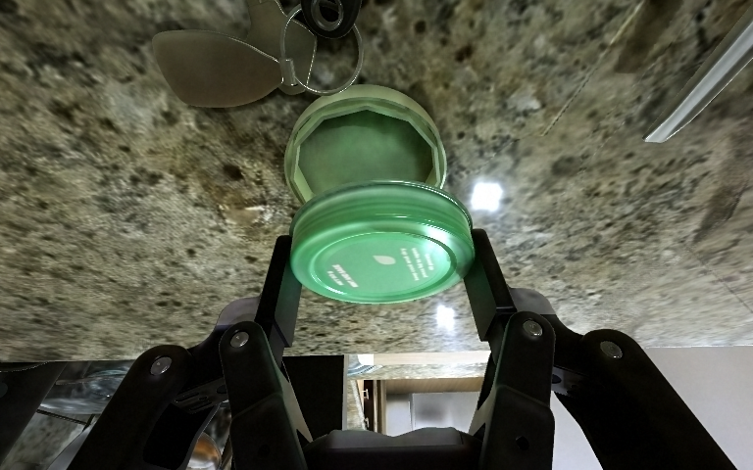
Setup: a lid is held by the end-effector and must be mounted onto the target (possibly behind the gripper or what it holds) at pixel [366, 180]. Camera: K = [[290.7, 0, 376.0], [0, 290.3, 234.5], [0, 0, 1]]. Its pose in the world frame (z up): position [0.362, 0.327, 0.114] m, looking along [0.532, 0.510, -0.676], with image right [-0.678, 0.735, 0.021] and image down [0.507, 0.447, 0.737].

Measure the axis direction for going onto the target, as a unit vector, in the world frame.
[0.00, 0.00, -1.00]

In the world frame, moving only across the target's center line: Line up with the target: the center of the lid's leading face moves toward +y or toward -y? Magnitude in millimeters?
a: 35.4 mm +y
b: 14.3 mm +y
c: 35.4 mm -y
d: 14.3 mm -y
d

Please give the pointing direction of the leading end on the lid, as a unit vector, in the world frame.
[-0.10, -0.11, -0.99]

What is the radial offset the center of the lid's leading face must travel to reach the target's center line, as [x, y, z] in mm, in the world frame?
[-7.1, -14.3, 0.0]

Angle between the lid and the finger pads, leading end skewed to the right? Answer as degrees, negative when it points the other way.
0

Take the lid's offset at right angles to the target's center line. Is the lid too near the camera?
No

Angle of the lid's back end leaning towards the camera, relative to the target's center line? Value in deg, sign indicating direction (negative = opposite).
-9

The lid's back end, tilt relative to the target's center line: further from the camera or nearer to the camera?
further

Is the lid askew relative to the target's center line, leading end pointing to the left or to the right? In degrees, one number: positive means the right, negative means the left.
-1

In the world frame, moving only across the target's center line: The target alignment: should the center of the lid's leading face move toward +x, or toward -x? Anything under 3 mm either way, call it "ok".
-x

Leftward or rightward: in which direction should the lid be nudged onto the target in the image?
Leftward

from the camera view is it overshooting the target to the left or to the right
to the right
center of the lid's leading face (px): (381, 240)
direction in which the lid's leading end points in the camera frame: [-0.03, -0.83, 0.56]
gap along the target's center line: 20.6 mm
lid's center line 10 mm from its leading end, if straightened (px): (381, 259)
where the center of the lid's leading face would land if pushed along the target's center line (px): (379, 206)
